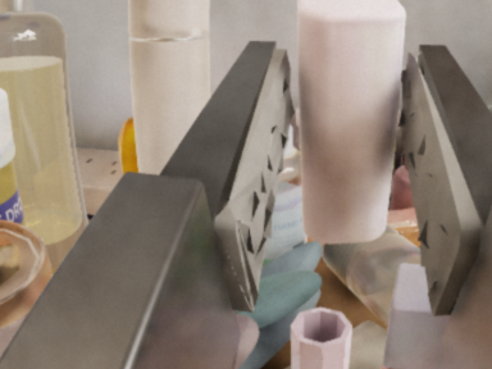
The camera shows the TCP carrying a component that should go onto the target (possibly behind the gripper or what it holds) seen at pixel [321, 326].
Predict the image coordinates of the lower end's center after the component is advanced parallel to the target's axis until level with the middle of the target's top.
[337, 327]
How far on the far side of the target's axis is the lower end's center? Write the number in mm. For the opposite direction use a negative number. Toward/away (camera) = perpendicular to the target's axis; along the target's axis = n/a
0
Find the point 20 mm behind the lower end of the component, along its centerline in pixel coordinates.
[346, 131]
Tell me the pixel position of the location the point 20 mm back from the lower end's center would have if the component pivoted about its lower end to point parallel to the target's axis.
[347, 120]
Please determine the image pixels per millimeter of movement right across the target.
4.3
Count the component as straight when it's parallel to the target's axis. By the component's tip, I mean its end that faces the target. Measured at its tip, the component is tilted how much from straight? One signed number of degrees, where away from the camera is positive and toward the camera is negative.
+14°
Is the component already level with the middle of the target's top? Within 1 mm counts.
no
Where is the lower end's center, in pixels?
[343, 215]
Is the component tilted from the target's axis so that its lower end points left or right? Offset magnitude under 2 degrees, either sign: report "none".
none
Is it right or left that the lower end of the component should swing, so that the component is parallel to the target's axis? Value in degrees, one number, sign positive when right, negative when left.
-1
